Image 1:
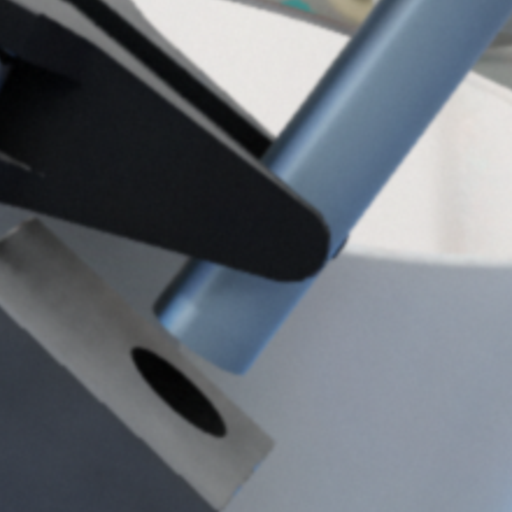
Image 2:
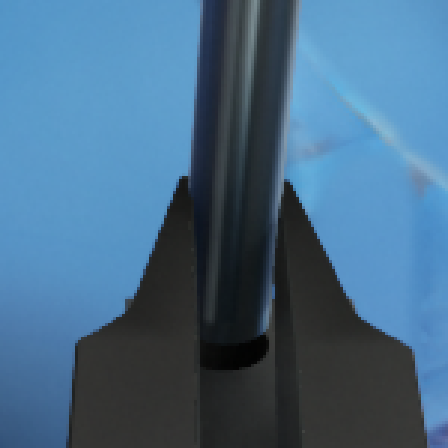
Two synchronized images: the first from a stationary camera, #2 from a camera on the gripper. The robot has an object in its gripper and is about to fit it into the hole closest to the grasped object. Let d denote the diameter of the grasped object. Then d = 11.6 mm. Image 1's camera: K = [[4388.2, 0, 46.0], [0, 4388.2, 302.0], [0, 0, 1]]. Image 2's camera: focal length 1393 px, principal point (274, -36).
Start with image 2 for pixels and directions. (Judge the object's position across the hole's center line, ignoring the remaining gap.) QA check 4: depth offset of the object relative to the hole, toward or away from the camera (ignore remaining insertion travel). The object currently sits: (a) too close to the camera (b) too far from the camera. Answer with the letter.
a
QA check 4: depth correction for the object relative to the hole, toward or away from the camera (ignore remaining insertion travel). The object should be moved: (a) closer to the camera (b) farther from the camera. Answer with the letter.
b
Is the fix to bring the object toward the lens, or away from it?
Away from the lens, 2.1 mm.
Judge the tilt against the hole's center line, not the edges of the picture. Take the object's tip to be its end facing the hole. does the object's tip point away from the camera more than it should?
yes
